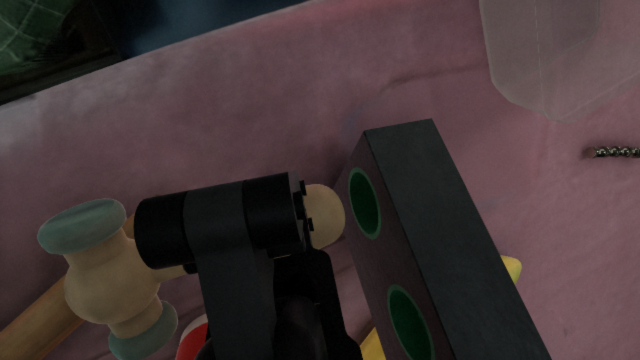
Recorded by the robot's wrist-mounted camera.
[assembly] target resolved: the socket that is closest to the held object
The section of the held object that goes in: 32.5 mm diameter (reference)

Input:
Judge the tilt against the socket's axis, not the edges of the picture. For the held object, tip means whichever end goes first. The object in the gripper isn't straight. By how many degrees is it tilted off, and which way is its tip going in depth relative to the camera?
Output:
3°, tip toward the camera
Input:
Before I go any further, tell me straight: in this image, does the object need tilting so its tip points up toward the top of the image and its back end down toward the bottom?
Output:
No
